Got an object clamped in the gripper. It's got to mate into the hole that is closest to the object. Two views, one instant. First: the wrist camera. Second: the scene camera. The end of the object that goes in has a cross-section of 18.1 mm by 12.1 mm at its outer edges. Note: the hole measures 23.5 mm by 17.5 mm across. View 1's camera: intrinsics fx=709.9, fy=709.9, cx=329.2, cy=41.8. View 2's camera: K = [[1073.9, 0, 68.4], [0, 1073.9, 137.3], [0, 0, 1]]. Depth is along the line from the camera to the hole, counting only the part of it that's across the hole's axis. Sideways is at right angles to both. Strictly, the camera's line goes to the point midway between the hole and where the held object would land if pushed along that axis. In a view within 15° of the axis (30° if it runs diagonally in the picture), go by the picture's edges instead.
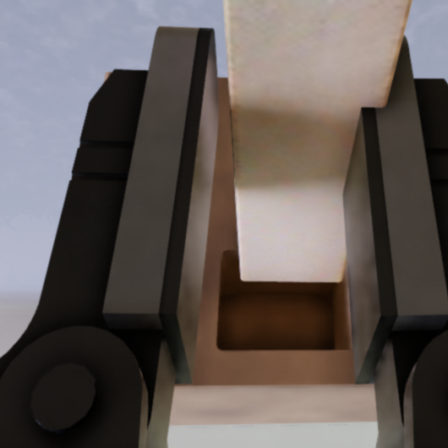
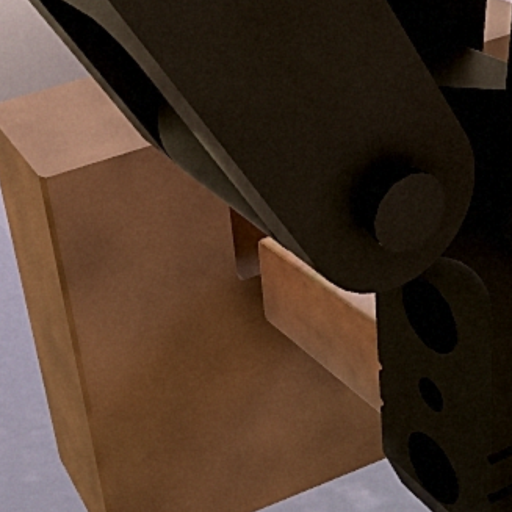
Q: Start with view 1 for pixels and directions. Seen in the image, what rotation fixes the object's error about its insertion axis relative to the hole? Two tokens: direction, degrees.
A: anticlockwise 2

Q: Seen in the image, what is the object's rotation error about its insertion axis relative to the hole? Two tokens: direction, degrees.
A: clockwise 2

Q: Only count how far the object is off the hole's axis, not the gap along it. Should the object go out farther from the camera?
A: No

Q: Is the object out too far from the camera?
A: Yes

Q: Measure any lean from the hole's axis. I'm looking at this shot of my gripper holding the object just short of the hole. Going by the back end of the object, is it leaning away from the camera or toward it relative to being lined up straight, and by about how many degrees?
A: Toward the camera, 2°

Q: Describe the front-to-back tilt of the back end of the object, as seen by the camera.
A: Leaning toward the camera

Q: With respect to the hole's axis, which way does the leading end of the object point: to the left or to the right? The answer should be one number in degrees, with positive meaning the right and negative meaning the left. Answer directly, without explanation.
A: 3

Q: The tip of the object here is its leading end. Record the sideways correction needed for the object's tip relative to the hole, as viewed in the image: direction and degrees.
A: Left, 3°
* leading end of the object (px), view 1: [292, 250]
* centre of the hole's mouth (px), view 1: [286, 298]
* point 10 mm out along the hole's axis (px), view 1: [291, 276]
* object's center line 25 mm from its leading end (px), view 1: [298, 186]
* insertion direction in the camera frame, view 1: [-0.14, 0.64, 0.76]
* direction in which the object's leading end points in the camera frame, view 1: [-0.08, 0.62, 0.78]
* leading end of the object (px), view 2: [318, 258]
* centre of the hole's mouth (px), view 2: [311, 197]
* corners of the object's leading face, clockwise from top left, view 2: [255, 238], [373, 197], [376, 276], [263, 319]
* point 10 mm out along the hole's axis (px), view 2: [355, 229]
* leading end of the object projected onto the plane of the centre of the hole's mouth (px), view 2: [310, 251]
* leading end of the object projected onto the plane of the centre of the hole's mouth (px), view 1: [290, 254]

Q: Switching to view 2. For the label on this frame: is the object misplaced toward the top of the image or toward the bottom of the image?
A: Bottom
